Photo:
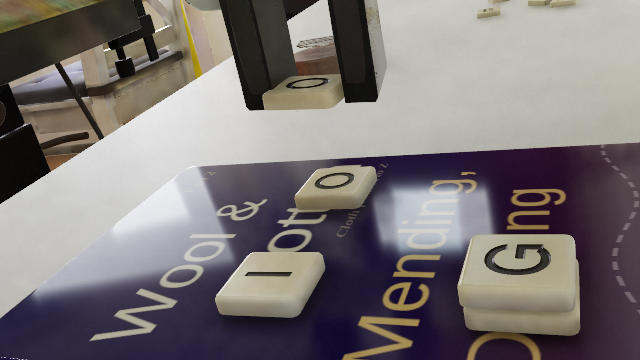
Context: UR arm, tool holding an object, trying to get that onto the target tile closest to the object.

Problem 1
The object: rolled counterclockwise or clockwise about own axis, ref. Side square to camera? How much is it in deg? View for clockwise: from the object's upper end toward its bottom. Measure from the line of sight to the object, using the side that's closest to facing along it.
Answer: 23° clockwise

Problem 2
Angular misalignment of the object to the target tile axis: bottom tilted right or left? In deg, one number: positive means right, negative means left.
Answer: -4

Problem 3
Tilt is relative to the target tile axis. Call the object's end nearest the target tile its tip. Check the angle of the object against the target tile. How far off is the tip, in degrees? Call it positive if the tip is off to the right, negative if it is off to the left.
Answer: -4°

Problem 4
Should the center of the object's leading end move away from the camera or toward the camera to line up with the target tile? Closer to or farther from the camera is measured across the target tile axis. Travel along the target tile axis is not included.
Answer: Away

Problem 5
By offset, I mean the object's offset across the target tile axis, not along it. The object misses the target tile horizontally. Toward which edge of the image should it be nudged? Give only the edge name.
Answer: right

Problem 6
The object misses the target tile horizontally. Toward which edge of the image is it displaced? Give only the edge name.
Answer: left

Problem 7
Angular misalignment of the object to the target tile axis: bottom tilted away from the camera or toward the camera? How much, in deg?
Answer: 1° toward

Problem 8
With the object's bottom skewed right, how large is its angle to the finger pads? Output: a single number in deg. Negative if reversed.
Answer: 0

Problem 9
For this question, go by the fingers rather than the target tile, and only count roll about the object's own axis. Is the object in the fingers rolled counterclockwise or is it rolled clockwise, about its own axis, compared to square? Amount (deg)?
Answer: 5° clockwise

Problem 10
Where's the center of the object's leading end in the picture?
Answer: (310, 99)

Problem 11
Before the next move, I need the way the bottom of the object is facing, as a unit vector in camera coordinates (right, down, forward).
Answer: [0.13, 0.92, 0.37]

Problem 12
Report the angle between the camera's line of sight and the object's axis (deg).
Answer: 76

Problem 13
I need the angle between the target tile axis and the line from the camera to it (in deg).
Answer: 67

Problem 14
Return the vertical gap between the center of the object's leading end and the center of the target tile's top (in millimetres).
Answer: 25.3

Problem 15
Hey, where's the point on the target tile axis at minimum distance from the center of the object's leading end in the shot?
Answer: (316, 95)

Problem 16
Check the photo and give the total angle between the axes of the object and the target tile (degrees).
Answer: 4
